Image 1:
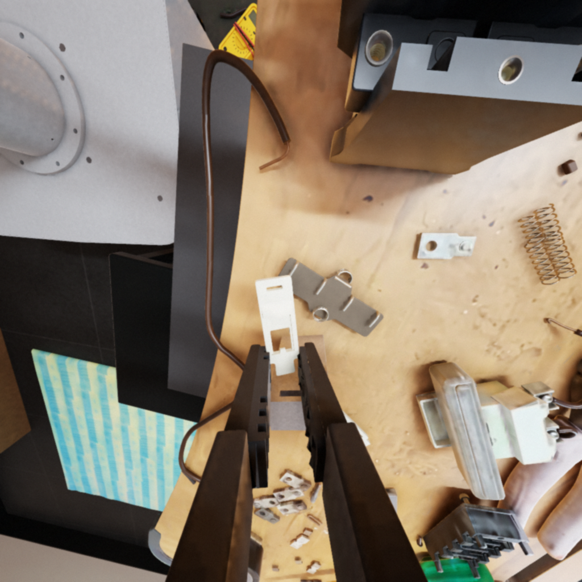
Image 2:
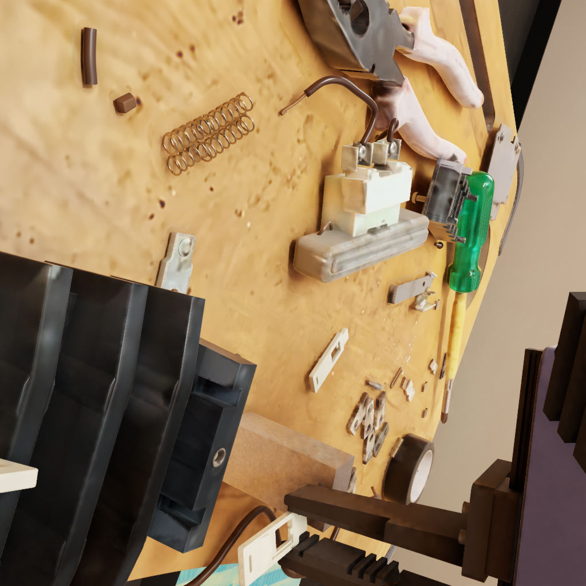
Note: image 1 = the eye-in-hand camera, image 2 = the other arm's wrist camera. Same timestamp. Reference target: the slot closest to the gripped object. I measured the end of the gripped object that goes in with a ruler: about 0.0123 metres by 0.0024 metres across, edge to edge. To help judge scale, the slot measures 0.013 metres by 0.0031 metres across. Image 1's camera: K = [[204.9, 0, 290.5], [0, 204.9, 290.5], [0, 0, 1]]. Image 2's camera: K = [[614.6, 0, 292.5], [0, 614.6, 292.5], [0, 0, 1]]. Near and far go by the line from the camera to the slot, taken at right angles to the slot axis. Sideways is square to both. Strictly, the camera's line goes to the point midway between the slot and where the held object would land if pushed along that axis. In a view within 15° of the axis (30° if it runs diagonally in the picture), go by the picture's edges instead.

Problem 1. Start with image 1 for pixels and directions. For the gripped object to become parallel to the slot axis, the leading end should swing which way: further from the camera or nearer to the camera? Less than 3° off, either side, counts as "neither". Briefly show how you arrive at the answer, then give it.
Leading end at (285, 372)
30 mm back along its center line: (276, 303)
If it were straight, that would be at (275, 302)
The difference has a component of 0.4 px nearer to the camera
At about 1.02 px/mm, that's 0.4 / 1.02 = 0.4 mm
Its back end leans asin(0.4 / 30) = 1° that way, so its leading end points further from the camera
Final answer: neither

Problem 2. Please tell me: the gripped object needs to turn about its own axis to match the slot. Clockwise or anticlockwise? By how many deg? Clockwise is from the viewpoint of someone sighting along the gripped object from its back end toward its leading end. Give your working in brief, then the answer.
Across its leading end, its midline runs from (276, 374) to (294, 370)
Matched to the slot, that would run from (276, 372) to (295, 372)
So it's rolled about 16° anticlockwise
Final answer: 16° clockwise

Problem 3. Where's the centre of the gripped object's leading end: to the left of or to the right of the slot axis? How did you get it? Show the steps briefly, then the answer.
Leading end at (285, 372), slot at (295, 393)
Gap along the axis ≈ 11.3 mm
Pushed straight in, it lands at (288, 394)
Its miss has a component of 6.5 px to the left
Scale that way ≈ 2.4 px/mm
Offset = 6.5 / 2.4 = 2.7 mm
Final answer: left

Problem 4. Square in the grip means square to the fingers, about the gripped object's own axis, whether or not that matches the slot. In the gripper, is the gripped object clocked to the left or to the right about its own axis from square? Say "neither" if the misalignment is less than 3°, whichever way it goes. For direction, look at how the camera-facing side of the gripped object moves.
right

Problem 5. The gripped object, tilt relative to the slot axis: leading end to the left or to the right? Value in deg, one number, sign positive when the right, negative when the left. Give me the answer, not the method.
0
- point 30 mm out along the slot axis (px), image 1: (287, 329)
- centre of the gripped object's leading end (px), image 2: (304, 518)
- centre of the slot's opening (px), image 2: (318, 500)
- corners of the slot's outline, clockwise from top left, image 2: (318, 482), (326, 485), (319, 517), (312, 514)
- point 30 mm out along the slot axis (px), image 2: (275, 532)
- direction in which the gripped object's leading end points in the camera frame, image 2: [0.50, -0.06, 0.86]
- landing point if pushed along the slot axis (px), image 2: (319, 507)

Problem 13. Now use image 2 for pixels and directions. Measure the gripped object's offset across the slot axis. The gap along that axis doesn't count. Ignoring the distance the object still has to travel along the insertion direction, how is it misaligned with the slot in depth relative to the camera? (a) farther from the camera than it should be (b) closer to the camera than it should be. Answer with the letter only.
a

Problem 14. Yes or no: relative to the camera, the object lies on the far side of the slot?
Yes
